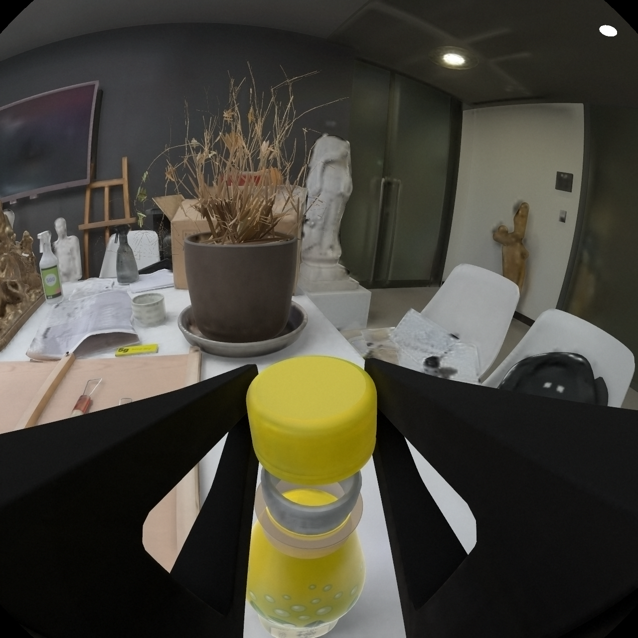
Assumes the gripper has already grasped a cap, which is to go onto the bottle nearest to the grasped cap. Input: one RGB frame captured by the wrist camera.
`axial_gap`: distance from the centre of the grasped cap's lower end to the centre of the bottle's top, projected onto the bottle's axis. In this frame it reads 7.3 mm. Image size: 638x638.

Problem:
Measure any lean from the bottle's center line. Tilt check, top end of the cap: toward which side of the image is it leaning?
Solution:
Left
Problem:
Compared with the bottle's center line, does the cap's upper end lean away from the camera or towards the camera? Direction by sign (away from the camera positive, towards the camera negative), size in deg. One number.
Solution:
1
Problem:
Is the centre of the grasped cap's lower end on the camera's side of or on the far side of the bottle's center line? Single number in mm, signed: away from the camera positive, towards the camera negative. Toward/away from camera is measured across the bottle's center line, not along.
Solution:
5.0
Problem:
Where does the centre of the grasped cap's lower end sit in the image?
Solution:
(314, 439)
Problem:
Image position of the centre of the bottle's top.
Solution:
(312, 471)
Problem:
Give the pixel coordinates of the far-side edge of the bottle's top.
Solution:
(315, 437)
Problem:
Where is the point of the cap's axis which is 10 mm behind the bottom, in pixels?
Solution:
(312, 410)
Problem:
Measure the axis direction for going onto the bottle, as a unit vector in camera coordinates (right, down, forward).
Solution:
[-0.08, 0.91, 0.40]
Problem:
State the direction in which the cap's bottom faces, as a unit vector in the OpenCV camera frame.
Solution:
[0.04, 0.93, 0.37]
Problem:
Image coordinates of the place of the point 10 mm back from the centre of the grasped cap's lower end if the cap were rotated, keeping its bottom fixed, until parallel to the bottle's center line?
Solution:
(317, 411)
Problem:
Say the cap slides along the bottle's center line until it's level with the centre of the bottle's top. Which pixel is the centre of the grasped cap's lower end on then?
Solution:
(312, 457)
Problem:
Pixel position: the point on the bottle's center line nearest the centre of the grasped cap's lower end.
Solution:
(314, 454)
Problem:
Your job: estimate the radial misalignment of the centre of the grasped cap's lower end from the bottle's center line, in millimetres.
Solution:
5.0
